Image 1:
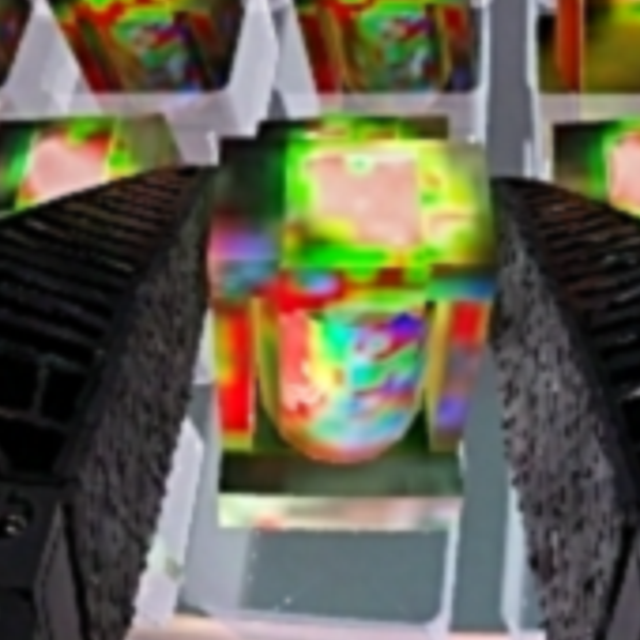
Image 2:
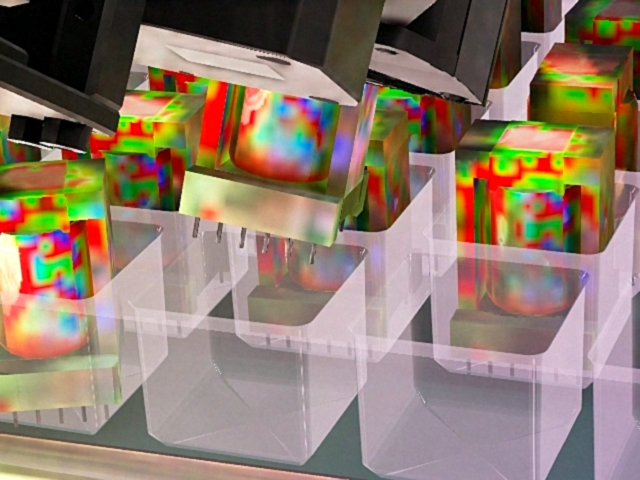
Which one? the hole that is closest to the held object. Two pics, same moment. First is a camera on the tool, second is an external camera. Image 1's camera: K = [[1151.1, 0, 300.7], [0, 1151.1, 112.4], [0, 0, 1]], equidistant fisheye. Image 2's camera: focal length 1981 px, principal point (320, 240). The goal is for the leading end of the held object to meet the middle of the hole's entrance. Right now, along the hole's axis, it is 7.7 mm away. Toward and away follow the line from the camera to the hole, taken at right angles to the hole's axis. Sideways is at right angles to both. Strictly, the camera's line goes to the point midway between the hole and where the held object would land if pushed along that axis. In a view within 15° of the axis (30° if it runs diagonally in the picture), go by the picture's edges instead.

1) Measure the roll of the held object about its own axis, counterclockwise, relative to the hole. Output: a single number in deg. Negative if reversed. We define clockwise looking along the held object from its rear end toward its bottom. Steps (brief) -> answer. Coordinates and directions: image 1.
Across its bottom, its midline runs from (249, 439) to (423, 441)
Matched to the hole, that would run from (250, 429) to (423, 451)
So it's rolled about 8° counterclockwise
Answer: 8
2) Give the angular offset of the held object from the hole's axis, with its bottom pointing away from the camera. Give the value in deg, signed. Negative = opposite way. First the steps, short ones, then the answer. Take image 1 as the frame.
Bottom at (336, 441)
50 mm back along its center line: (352, 209)
If it were straight, that would be at (272, 279)
The difference has a component of 39.8 px away from the camera
At about 7.48 px/mm, that's 39.8 / 7.48 = 5.3 mm
Its rear end leans asin(5.3 / 50) = 6° that way, so its bottom points towards the camera
Answer: -6
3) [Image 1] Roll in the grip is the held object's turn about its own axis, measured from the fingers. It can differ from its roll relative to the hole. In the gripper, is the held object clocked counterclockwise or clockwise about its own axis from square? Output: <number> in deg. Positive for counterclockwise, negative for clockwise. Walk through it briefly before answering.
Across its bottom, its midline runs from (249, 439) to (423, 441)
Square in the fingers, that would run from (249, 436) to (424, 444)
So it's rolled about 2° counterclockwise
Answer: 2
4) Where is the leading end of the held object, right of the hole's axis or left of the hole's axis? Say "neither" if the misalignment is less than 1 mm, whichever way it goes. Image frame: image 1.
Right
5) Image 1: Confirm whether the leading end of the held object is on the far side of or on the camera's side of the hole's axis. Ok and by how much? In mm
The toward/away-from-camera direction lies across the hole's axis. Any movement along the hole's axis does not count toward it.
Far side, 3.5 mm
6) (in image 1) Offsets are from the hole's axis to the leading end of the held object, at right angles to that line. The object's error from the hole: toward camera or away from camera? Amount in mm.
Away from camera, 3.5 mm.
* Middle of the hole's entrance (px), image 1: (322, 490)
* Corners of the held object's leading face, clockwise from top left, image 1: (253, 356), (419, 358), (428, 533), (244, 530)
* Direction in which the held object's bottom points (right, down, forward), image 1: [-0.01, 0.75, 0.66]
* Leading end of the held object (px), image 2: (269, 234)
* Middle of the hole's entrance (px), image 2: (250, 276)
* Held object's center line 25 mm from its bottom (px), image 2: (289, 120)
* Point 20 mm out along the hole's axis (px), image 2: (244, 188)
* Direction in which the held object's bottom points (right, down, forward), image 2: [-0.17, 0.95, 0.26]
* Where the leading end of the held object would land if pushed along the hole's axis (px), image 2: (271, 266)
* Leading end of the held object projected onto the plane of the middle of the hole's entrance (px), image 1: (343, 458)
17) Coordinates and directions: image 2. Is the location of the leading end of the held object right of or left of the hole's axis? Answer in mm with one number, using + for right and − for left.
4.6
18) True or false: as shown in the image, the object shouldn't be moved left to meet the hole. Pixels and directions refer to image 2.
False
